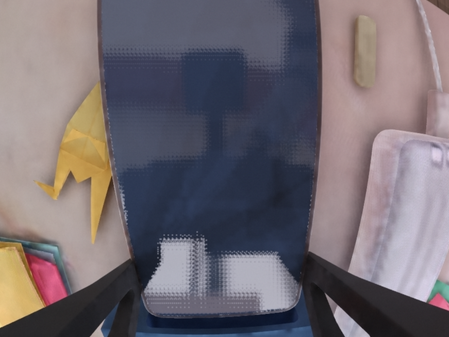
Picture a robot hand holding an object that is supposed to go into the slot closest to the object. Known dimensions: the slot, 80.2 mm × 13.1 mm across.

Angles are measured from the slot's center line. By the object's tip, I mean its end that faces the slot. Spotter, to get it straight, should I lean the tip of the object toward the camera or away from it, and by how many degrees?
Toward the camera, 4°

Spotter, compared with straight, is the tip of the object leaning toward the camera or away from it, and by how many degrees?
Away from the camera, 4°

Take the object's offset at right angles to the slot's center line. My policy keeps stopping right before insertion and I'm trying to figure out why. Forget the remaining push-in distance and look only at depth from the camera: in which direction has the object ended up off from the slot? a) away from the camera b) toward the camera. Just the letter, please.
a

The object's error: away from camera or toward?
Away from the camera.

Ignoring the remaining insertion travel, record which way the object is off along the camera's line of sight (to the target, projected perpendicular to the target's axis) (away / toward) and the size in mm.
Away, 2.1 mm
